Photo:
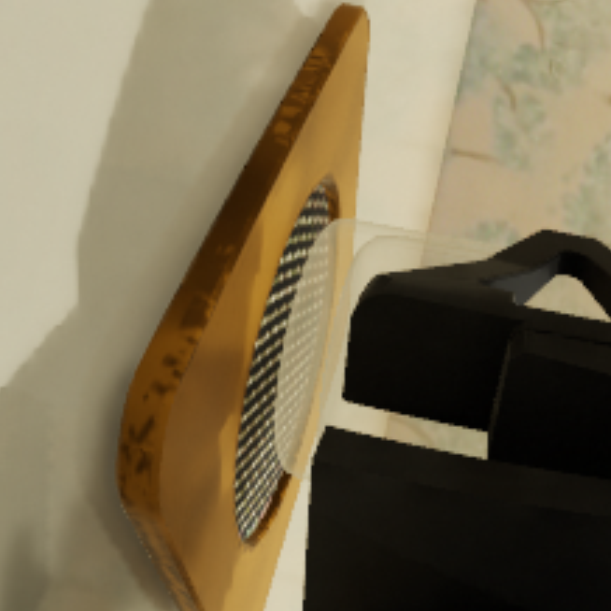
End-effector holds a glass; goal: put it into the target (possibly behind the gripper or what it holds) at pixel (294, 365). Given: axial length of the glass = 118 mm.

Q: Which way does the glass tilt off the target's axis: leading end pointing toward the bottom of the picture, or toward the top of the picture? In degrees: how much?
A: Down, 1°
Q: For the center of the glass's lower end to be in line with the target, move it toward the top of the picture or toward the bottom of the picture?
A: Down
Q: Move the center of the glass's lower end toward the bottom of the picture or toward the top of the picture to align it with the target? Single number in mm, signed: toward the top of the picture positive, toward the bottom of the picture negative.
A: -5.6
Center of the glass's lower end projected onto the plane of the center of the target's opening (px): [284, 339]
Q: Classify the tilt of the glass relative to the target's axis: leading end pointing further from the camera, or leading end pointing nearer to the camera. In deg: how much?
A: Further, 1°
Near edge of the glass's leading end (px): [281, 336]
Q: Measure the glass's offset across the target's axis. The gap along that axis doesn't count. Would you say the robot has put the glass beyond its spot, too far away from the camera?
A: No
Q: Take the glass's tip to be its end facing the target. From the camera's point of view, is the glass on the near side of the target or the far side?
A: The near side.
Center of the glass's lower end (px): [307, 344]
